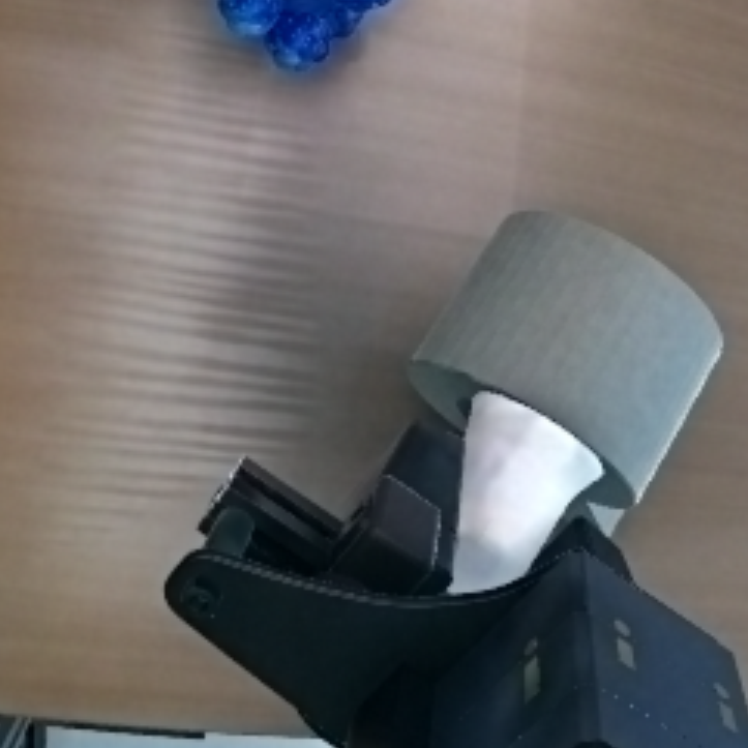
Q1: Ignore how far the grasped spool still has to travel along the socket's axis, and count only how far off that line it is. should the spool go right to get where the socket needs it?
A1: no
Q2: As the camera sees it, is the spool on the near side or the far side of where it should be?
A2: the near side
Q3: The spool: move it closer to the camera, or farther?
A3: Farther
